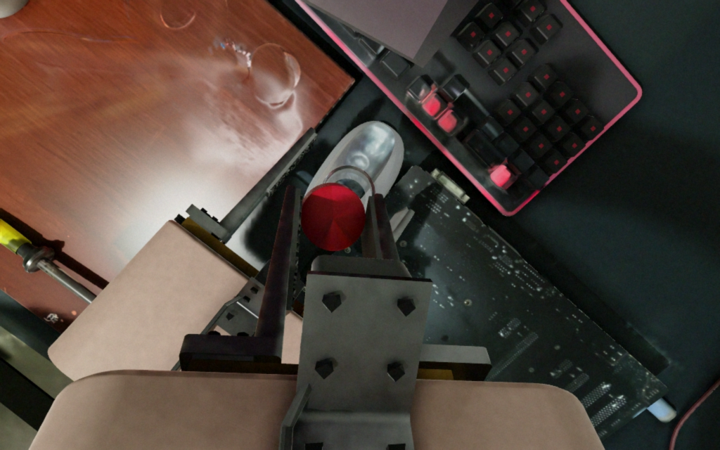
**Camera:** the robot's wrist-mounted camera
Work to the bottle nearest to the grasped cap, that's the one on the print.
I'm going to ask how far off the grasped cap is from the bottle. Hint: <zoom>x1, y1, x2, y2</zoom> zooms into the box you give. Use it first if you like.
<zoom>250, 160, 380, 290</zoom>
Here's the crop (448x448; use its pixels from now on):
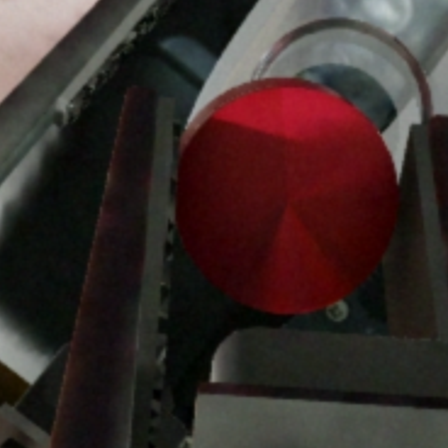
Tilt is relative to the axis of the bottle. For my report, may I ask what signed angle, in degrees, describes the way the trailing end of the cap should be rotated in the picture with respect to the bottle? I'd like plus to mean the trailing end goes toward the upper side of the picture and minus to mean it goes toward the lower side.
-4°
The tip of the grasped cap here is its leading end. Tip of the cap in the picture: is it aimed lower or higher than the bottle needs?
lower
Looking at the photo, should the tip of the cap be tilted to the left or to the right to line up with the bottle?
To the right.
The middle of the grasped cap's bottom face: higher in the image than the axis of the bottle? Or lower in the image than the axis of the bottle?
lower
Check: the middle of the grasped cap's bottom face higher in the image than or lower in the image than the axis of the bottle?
lower
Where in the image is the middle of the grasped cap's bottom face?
[280, 185]
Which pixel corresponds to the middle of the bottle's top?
[332, 130]
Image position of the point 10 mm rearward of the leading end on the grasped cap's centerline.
[284, 194]
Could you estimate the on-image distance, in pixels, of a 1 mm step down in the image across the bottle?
7.0
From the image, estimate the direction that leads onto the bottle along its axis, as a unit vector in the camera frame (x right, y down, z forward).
[0.03, -0.21, 0.98]
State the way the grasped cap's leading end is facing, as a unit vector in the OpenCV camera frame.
[-0.12, -0.14, 0.98]
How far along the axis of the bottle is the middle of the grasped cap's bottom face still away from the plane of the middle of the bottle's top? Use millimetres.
Hard to tell from nearly end-on: about 0 to 20 mm. A look from the side would settle it.
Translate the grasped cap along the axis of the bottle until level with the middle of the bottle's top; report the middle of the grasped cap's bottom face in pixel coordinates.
[283, 178]
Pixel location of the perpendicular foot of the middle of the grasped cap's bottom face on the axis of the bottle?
[330, 135]
